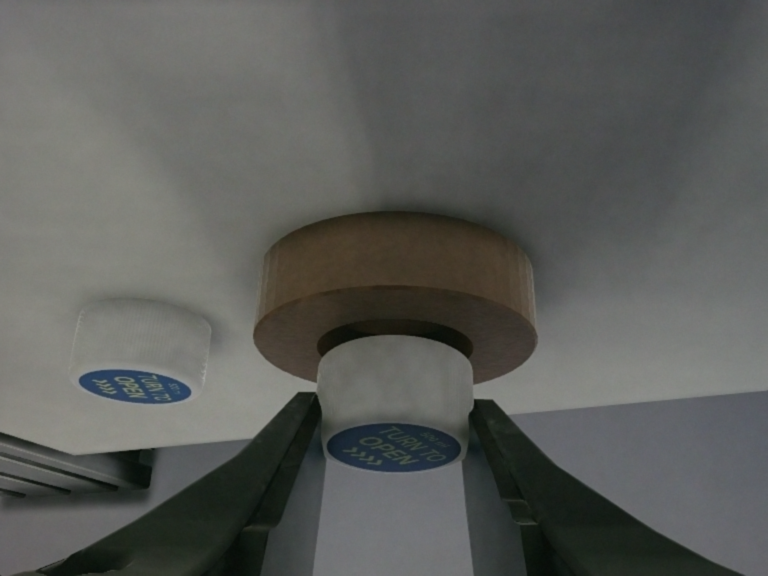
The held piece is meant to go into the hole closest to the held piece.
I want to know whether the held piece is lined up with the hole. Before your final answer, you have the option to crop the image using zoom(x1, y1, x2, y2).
zoom(250, 210, 520, 480)
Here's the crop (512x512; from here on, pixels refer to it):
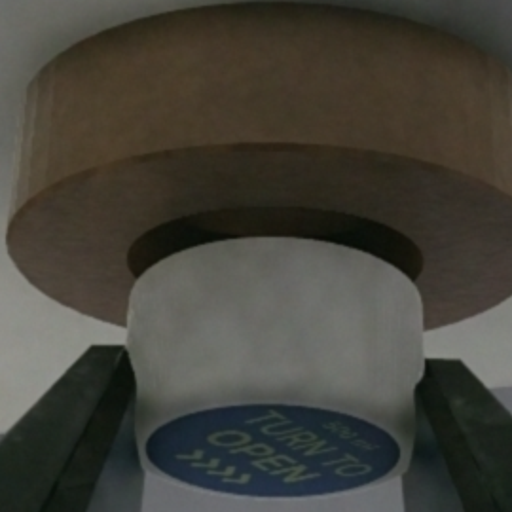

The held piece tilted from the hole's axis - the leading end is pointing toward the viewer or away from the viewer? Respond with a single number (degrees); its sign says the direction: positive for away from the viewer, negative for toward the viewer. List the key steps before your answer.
If it were straight, the held piece would be seen about 70° from end-on
It's seen about 63° from end-on
Its back end leans 70 - 63 = 7° toward the viewer, so its leading end points away from the viewer
Final answer: 7

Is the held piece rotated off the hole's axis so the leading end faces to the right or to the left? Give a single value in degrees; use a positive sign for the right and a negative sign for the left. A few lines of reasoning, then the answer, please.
Leading end at x=275, y=307
10 mm back along its center line: x=273, y=397
If it were straight, that would be at x=274, y=401
The difference has a component of 0.6 px to the left
At about 9.99 px/mm, that's 0.6 / 9.99 = 0.1 mm
Its back end leans asin(0.1 / 10) = 1° that way, so its leading end points to the right
Final answer: 1
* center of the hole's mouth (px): x=274, y=265
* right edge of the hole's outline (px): x=423, y=267
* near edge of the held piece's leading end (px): x=276, y=235
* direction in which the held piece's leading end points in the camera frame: [0.02, -0.84, 0.55]
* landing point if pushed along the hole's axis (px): x=275, y=264
